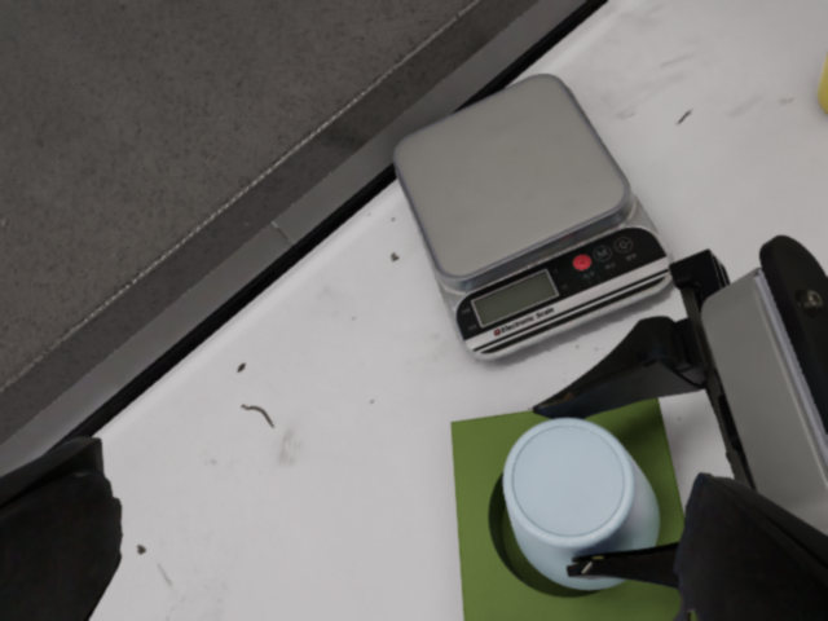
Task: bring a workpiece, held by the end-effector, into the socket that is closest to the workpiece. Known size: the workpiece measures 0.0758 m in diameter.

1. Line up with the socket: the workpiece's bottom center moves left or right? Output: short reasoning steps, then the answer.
Bottom at [583, 513], socket at [563, 515]
Gap along the axis ≈ 1.1 mm
Pushed straight in, it lands at [583, 514]
Its miss has a component of 20.2 px right
Scale that way ≈ 1.92 px/mm
Offset = 20.2 / 1.92 = 10.5 mm
=> left
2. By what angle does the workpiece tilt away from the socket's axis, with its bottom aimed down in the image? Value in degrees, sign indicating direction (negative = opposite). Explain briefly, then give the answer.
Bottom at [583, 513]
50 mm back along its center line: [573, 494]
If it were straight, that would be at [571, 494]
The difference has a component of 0.2 px down in the image
At about 2.19 px/mm, that's 0.2 / 2.19 = 0.1 mm
Its upper end leans asin(0.1 / 50) = 0° that way
=> 0
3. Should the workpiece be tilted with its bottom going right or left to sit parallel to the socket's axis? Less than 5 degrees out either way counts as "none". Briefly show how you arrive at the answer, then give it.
Bottom at [583, 513]
50 mm back along its center line: [573, 494]
If it were straight, that would be at [571, 494]
The difference has a component of 2.3 px right
At about 2.19 px/mm, that's 2.3 / 2.19 = 1.1 mm
Its upper end leans asin(1.1 / 50) = 1° that way, so its bottom points left
=> none
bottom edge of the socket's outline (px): [571, 598]
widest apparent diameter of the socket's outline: 159 px
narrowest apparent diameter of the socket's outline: 152 px
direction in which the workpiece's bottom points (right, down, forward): [0.30, 0.44, 0.85]
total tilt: 1 degree
